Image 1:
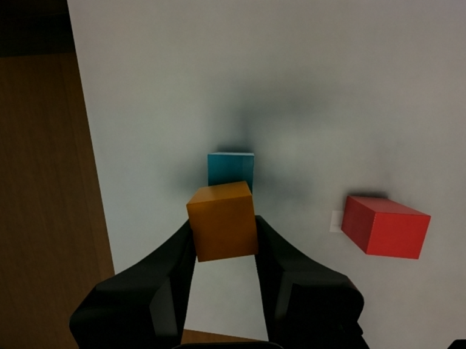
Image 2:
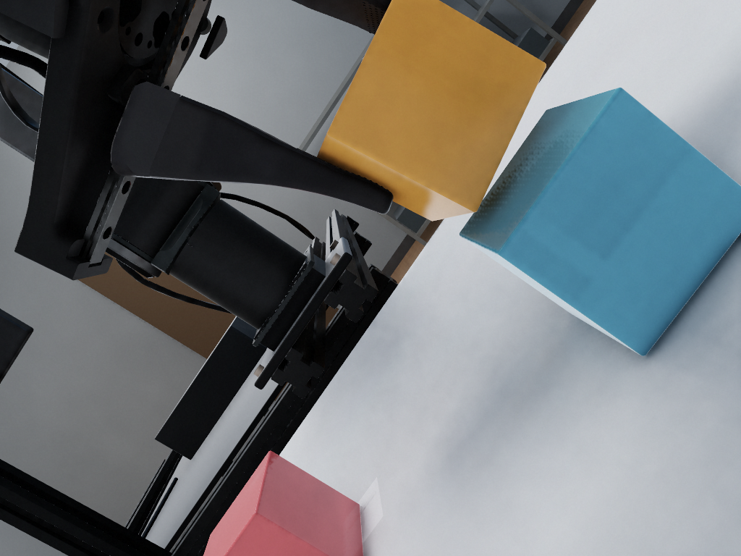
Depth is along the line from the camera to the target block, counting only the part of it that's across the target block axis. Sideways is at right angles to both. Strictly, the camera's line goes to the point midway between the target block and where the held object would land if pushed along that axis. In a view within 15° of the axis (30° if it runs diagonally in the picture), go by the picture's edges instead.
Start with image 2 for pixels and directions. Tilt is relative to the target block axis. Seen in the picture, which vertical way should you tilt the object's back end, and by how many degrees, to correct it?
Up, 7°
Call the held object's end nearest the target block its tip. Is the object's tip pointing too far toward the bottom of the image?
No
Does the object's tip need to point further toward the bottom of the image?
Yes
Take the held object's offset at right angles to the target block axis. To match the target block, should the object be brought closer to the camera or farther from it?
Closer
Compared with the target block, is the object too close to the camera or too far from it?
Too far
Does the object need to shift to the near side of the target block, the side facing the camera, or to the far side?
near
